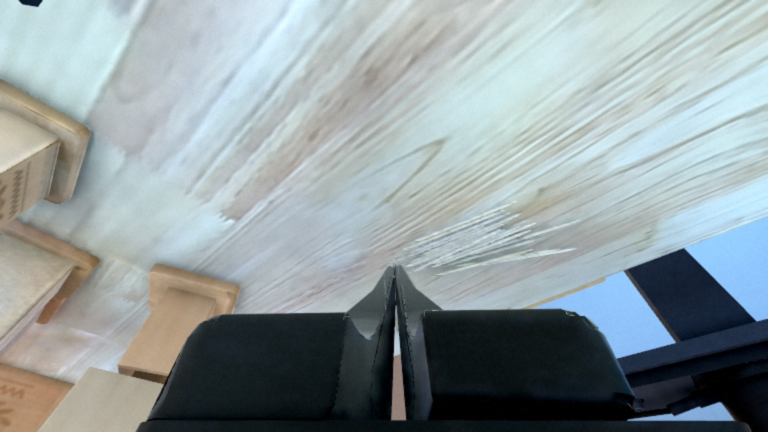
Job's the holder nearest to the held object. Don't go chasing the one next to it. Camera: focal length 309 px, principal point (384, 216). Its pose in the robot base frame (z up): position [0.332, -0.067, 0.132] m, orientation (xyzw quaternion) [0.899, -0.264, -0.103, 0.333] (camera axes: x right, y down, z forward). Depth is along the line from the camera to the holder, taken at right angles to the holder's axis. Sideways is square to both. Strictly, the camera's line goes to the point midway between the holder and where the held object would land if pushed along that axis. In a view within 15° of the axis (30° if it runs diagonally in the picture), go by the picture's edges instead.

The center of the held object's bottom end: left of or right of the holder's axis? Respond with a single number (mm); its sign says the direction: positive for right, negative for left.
-4.4
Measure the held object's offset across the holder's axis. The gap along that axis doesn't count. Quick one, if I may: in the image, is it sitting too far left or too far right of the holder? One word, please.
left
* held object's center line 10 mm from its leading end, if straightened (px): (122, 409)
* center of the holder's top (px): (148, 379)
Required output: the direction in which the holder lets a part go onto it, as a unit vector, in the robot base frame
[0.00, 0.00, -1.00]
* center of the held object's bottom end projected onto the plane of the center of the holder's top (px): (138, 382)
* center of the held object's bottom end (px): (133, 390)
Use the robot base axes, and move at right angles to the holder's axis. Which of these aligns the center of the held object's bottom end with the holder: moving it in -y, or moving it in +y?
-y
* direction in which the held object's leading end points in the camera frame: [0.06, -0.62, 0.78]
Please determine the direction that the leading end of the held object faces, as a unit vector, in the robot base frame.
[0.02, -0.06, -1.00]
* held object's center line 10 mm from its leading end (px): (121, 409)
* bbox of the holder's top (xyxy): [116, 363, 179, 393]
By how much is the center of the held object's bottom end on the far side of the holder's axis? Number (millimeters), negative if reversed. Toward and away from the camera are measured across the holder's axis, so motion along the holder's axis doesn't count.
7.6
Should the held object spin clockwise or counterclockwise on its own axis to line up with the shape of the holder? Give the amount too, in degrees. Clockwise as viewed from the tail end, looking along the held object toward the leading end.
0.5° counterclockwise
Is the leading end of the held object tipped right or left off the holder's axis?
right
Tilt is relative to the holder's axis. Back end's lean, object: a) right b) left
b
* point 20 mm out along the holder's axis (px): (126, 419)
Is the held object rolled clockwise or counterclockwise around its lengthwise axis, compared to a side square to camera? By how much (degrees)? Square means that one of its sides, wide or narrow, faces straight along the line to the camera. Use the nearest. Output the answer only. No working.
10.8° counterclockwise
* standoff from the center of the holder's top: 4.5 mm
